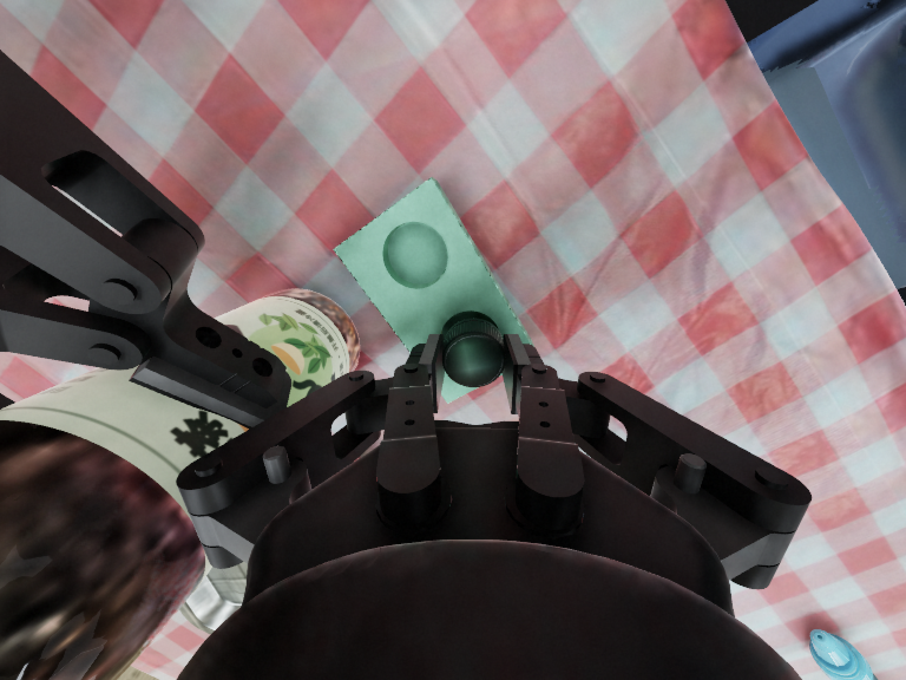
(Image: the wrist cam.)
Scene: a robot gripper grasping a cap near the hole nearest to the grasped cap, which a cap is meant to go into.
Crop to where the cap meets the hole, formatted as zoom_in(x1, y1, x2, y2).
zoom_in(390, 290, 520, 420)
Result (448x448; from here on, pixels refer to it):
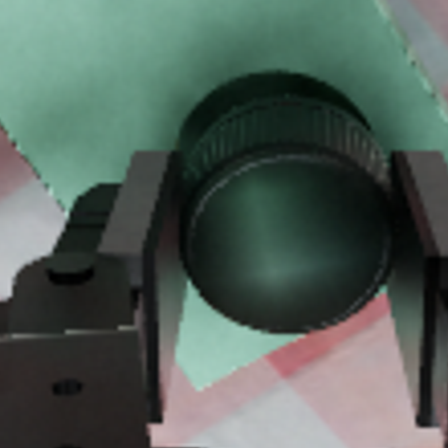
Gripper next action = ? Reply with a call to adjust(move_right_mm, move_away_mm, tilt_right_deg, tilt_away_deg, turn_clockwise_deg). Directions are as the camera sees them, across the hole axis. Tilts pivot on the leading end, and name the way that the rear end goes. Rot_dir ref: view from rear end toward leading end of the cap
adjust(-1.7, -1.9, 0, -3, 0)
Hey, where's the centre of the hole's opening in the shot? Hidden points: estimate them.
x=275, y=169
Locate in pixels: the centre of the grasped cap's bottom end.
x=286, y=189
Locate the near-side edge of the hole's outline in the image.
x=274, y=70
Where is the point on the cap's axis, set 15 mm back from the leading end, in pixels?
x=287, y=239
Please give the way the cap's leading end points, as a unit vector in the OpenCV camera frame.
[0.05, -0.43, 0.90]
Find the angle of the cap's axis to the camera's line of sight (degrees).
26.3°
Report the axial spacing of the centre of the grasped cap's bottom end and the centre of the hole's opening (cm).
0.3 cm
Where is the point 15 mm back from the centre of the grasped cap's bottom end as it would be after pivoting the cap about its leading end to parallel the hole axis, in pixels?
x=287, y=233
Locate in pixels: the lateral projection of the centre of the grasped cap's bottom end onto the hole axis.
x=275, y=177
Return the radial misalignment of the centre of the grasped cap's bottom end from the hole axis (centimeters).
0.3 cm
